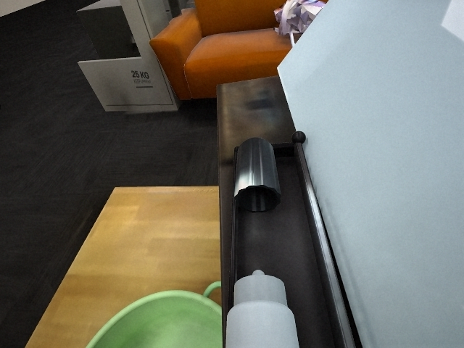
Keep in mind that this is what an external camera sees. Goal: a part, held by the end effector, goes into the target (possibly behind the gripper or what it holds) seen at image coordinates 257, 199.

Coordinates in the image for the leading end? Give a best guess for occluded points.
(258, 270)
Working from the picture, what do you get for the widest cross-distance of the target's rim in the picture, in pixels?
39 px
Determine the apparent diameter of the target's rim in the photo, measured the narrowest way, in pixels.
24 px
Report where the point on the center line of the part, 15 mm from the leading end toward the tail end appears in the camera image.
(261, 326)
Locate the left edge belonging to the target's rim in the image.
(237, 200)
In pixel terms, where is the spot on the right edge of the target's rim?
(277, 199)
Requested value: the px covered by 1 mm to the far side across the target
1.5
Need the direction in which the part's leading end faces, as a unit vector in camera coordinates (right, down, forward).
[0.03, -0.63, 0.77]
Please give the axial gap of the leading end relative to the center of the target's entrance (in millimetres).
29.0 mm
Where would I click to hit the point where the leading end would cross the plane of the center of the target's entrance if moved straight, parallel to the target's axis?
(255, 195)
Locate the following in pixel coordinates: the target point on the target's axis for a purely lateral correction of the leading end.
(261, 274)
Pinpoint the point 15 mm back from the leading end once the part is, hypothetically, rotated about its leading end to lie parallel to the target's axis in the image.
(260, 328)
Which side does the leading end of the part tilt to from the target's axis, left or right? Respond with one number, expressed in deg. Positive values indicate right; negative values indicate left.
-1
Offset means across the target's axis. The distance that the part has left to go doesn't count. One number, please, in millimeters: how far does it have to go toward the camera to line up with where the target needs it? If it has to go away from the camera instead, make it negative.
-3.0 mm
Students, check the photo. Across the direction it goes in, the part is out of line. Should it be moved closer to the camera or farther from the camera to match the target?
Farther
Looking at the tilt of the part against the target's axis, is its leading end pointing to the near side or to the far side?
Far side
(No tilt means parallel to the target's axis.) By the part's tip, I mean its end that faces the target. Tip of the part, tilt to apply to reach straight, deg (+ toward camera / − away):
7°
